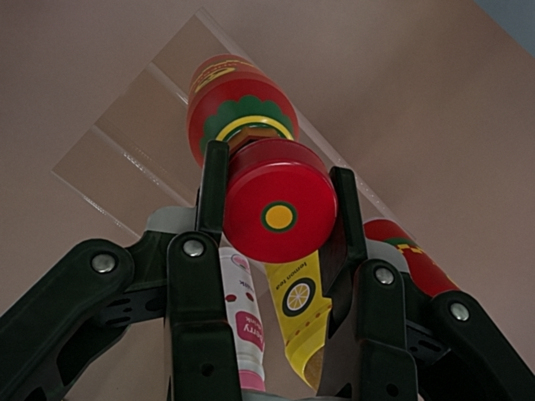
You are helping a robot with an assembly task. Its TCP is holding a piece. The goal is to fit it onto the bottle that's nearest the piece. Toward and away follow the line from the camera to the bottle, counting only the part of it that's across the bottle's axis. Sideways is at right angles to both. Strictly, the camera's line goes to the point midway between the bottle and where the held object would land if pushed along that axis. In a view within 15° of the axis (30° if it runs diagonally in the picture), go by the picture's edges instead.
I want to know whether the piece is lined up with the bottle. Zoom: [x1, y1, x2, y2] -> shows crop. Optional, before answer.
[190, 70, 400, 280]
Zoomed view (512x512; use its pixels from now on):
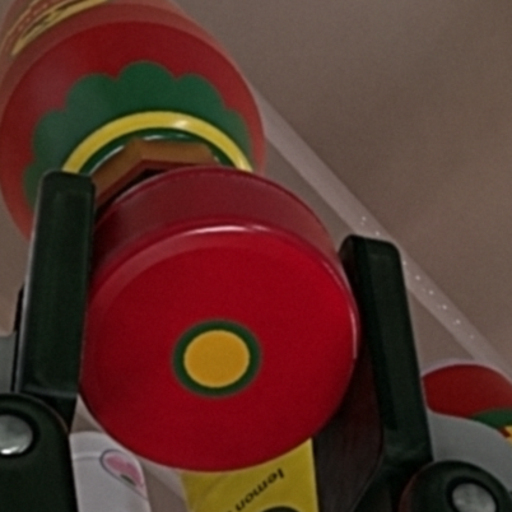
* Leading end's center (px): [206, 289]
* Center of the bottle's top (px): [170, 251]
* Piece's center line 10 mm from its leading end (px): [211, 323]
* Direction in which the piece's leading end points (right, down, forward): [-0.05, -0.46, 0.88]
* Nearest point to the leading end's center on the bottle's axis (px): [193, 305]
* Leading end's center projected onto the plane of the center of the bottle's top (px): [182, 236]
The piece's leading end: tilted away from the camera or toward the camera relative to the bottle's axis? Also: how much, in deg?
Toward, 2°
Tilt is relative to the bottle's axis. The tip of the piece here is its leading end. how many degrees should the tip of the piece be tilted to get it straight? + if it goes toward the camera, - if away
-2°
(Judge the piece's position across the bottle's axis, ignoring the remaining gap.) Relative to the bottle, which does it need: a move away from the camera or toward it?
away
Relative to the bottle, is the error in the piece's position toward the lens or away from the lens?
Toward the lens
